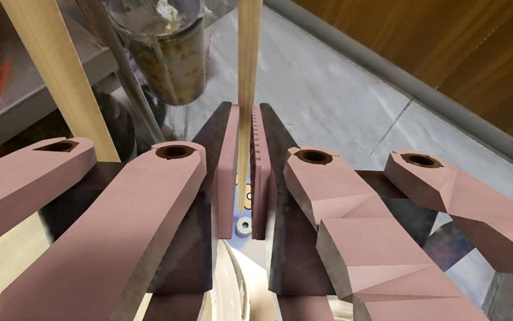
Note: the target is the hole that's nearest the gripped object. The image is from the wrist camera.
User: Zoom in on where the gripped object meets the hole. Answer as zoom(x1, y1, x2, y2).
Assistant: zoom(190, 170, 290, 270)
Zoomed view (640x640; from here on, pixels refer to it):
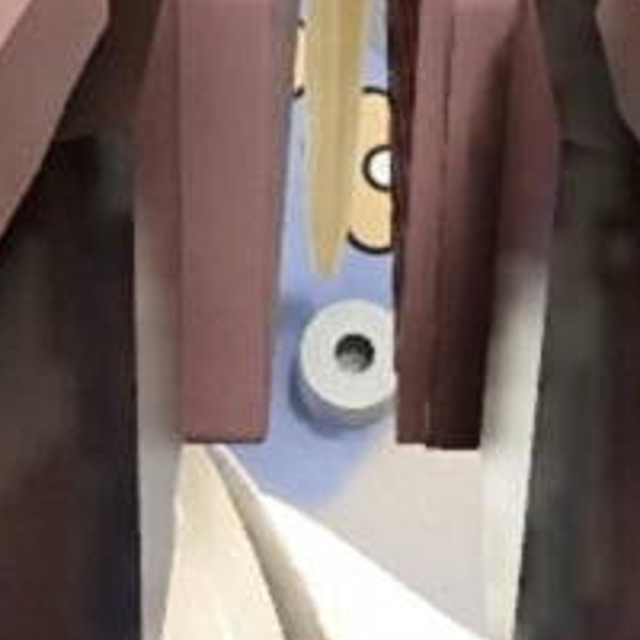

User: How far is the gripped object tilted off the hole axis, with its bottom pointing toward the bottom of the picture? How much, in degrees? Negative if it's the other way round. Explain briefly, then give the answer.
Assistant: Bottom at (325, 267)
50 mm back along its center line: (331, 129)
If it were straight, that would be at (331, 146)
The difference has a component of 17.9 px toward the top of the picture
At about 8.76 px/mm, that's 17.9 / 8.76 = 2.0 mm
Its rear end leans asin(2.0 / 50) = 2° that way, so its bottom points toward the bottom of the picture
So: 2

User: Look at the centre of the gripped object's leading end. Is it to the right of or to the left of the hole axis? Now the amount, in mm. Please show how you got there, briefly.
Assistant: Bottom at (325, 267), hole at (354, 353)
Gap along the axis ≈ 6.4 mm
Pushed straight in, it lands at (324, 279)
Its miss has a component of 31.3 px to the left
Scale that way ≈ 7.28 px/mm
Offset = 31.3 / 7.28 = 4.3 mm
So: left, 4.3 mm

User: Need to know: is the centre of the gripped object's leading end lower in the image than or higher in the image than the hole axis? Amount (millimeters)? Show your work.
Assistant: Bottom at (325, 267), hole at (354, 353)
Gap along the axis ≈ 6.4 mm
Pushed straight in, it lands at (324, 279)
Its miss has a component of 73.7 px toward the top of the picture
Scale that way ≈ 7.29 px/mm
Offset = 73.7 / 7.29 = 10.1 mm
So: higher, 10.1 mm
